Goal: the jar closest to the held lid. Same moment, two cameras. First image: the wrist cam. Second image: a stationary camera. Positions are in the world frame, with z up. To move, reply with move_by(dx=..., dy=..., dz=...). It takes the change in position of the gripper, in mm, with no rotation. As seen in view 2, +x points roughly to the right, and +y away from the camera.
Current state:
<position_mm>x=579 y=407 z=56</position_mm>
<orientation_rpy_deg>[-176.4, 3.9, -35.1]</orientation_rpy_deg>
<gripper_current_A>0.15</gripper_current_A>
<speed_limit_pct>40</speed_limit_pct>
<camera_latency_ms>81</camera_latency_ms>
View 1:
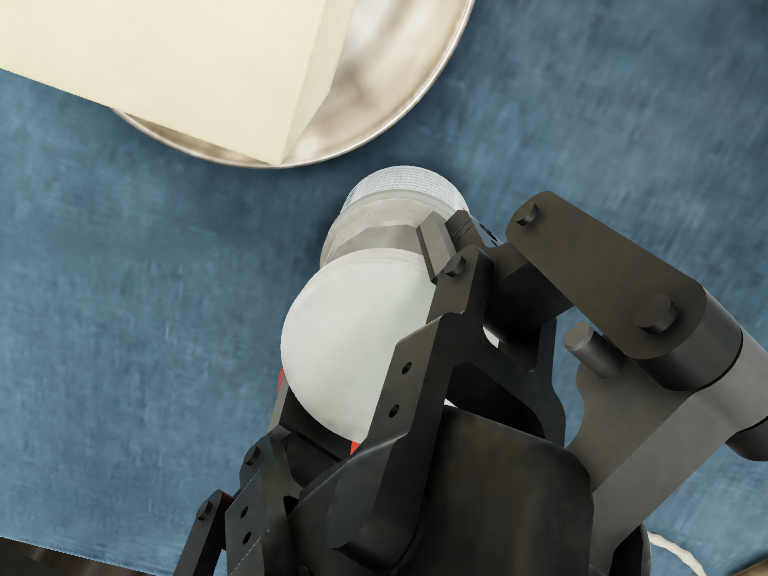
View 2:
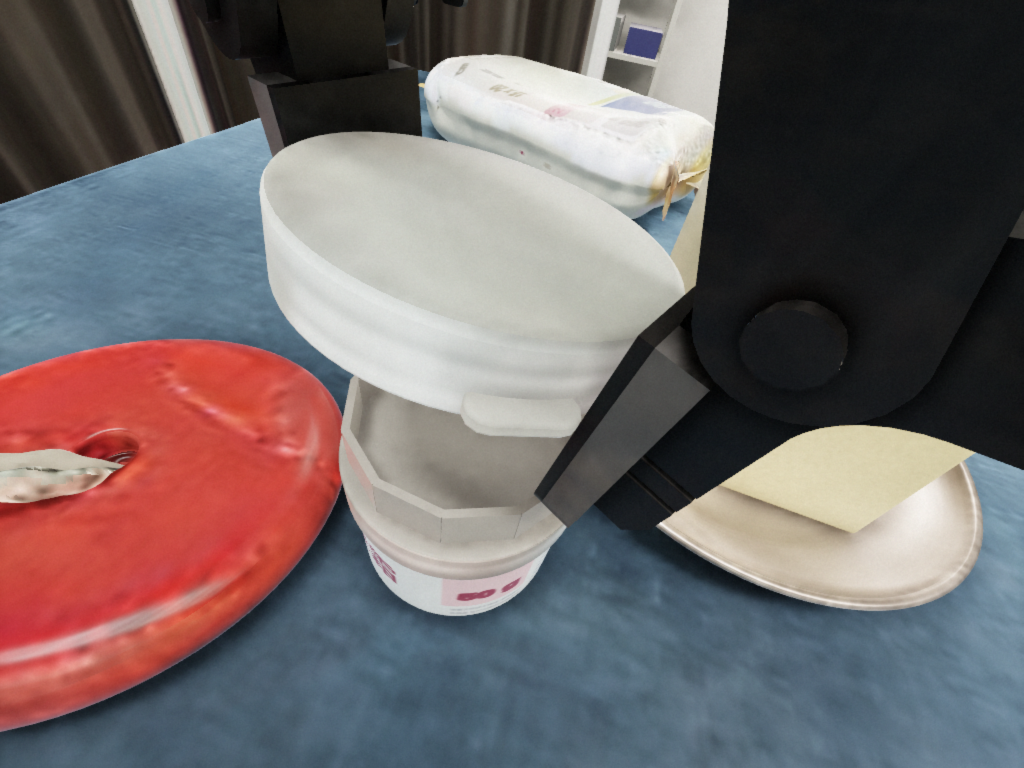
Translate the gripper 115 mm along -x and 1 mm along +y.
move_by(dx=-115, dy=1, dz=0)
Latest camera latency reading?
81 ms
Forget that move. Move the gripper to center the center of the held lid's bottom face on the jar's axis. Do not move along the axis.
move_by(dx=1, dy=0, dz=0)
